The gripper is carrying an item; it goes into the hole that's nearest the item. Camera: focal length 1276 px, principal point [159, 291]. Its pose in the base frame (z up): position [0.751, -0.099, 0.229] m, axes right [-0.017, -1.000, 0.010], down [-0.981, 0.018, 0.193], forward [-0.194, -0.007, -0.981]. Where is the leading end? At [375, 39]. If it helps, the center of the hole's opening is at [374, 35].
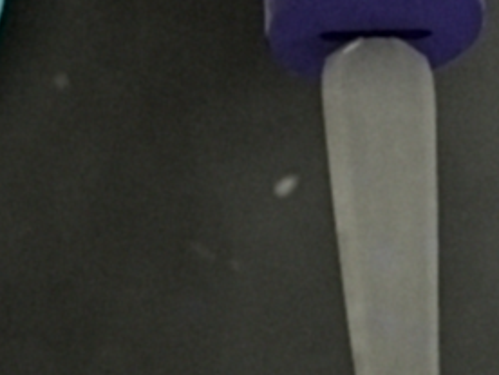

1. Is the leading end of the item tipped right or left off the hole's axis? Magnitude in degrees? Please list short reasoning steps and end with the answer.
Leading end at [375, 39]
30 mm back along its center line: [387, 234]
If it were straight, that would be at [390, 234]
The difference has a component of 3.2 px left
At about 7.39 px/mm, that's 3.2 / 7.39 = 0.4 mm
Its tail end leans asin(0.4 / 30) = 1° that way, so its leading end points right
Final answer: right, 1°
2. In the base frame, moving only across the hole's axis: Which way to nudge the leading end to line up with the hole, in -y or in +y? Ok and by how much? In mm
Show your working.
Move right ≈ 0.0 mm, along [0.10, -0.98, 0.17]
Move away from the camera ≈ 0.6 mm, along [-0.48, -0.20, -0.86]
y: 0.0 × -0.98 + 0.6 × -0.2 = -0.1 mm
Final answer: -y, 0.1 mm
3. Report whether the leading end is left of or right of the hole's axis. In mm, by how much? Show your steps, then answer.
Leading end at [375, 39], hole at [374, 35]
Gap along the axis ≈ 1.1 mm
Pushed straight in, it lands at [374, 33]
Its miss has a component of 0.1 px left
Scale that way ≈ 7.0 px/mm
Offset = 0.1 / 7.0 = 0.0 mm
Final answer: 0.0 mm
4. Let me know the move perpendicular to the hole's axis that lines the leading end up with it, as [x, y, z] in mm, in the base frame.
[-0.3, -0.1, -0.5]
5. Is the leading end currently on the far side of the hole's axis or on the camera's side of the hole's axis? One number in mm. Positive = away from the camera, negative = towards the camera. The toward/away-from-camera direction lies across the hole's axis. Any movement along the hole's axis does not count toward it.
-0.6
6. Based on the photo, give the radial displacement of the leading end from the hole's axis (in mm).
0.6 mm
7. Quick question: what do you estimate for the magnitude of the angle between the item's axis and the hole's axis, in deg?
1°
